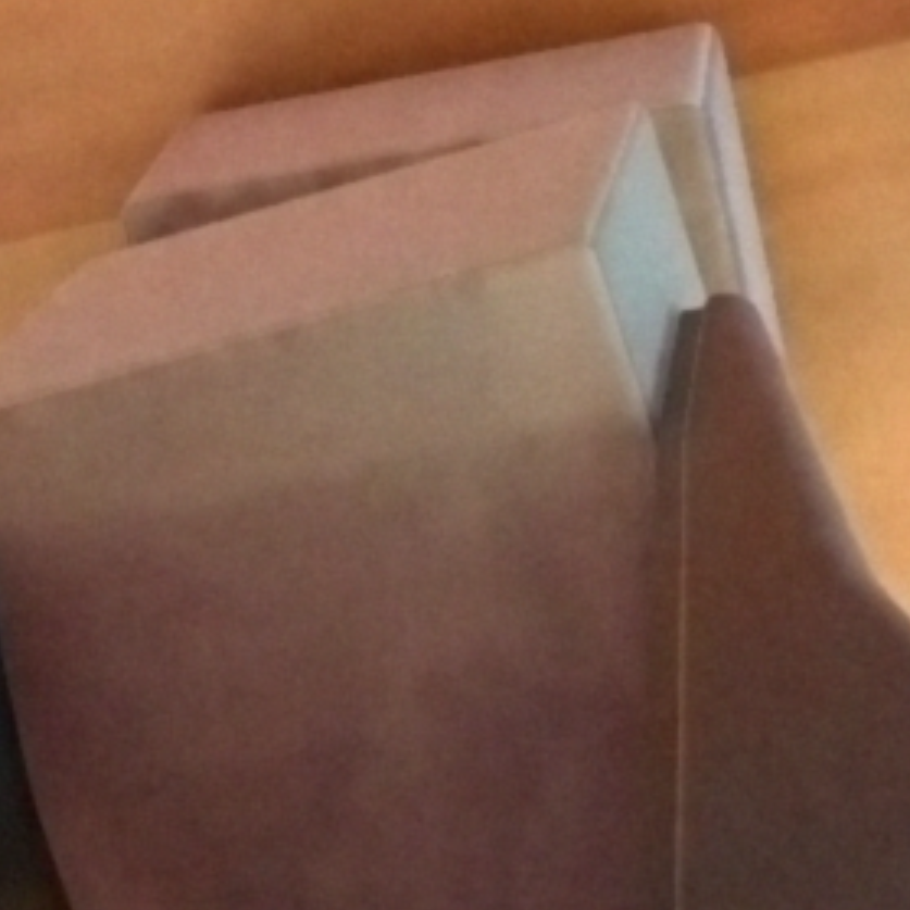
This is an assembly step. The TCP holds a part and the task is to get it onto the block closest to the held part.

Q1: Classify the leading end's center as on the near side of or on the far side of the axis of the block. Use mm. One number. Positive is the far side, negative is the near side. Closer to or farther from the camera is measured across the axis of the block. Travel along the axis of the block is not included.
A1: 0.3
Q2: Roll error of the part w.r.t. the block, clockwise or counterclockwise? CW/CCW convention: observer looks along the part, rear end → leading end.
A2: counterclockwise
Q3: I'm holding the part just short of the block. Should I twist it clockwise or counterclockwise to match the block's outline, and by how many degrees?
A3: Clockwise, 6 degrees.
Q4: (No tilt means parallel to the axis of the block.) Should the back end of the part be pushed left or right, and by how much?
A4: Right, 2°
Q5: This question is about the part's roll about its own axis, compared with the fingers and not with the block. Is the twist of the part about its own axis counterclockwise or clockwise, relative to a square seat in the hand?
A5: counterclockwise
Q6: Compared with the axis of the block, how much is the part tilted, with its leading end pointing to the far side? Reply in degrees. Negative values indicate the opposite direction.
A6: 5
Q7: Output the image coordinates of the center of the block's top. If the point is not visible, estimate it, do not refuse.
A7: (464,419)
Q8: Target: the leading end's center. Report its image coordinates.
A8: (444,453)
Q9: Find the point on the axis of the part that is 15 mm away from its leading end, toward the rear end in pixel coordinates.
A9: (400,555)
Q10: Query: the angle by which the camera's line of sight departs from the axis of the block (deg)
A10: 24
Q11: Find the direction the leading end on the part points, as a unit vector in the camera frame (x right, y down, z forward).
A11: [0.22, -0.21, 0.95]
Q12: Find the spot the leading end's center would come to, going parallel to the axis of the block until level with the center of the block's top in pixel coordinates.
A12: (454,421)
